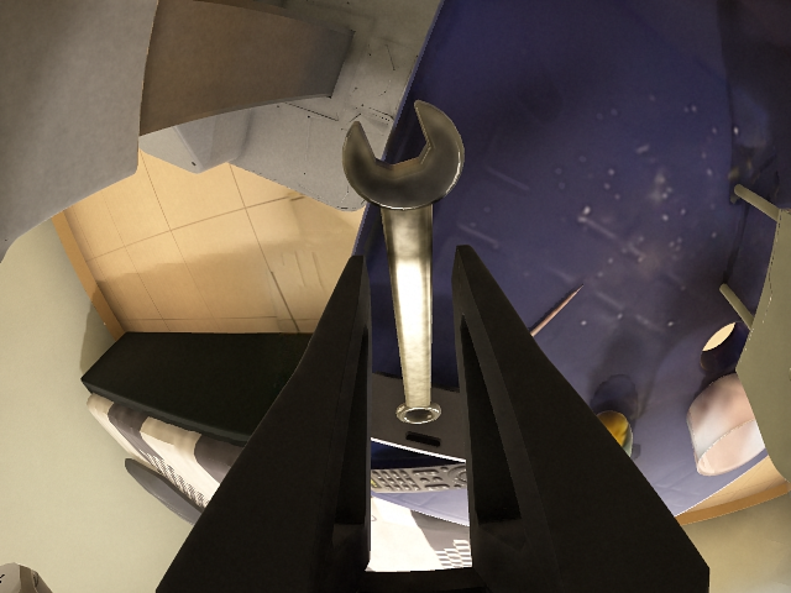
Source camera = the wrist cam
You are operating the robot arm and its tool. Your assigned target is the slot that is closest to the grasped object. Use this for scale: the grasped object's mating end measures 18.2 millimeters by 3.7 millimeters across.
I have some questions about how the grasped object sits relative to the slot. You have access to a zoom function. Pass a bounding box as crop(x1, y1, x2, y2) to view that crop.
crop(340, 300, 490, 450)
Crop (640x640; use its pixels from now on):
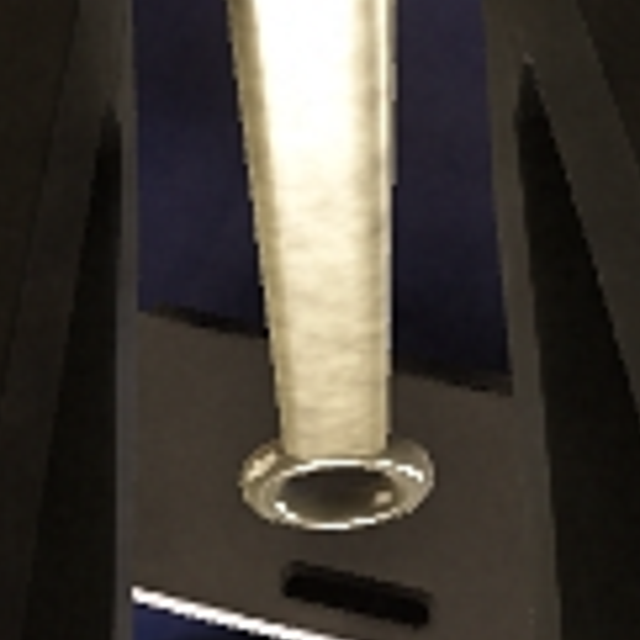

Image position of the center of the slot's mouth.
(356, 594)

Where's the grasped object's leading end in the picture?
(339, 516)

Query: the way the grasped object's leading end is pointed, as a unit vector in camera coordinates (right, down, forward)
[0.08, 0.69, 0.72]

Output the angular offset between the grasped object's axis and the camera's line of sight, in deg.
23°

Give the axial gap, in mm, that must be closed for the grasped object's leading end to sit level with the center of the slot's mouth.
Hard to tell when looking along the axis: probably 25 to 44 mm. A side view would help.

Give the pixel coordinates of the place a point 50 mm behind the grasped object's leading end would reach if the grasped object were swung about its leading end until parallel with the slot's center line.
(338, 404)

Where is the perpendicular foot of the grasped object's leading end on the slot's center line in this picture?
(360, 563)

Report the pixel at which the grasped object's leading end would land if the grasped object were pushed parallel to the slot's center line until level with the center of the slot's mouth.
(339, 555)

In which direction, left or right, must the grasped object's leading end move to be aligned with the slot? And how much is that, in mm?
right, 2 mm

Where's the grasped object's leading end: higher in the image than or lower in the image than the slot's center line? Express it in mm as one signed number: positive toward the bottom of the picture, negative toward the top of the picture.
-5

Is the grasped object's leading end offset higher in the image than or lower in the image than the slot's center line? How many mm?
higher, 5 mm

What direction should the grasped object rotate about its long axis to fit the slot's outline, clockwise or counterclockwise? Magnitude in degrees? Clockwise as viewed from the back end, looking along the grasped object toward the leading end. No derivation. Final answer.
clockwise, 17°

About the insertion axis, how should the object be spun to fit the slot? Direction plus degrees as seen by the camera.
CW 17°

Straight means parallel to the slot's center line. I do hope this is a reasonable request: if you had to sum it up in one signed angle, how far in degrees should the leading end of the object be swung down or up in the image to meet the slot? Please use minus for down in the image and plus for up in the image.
+14°

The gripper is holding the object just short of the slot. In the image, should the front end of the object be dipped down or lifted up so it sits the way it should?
up

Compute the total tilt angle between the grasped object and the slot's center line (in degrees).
14°
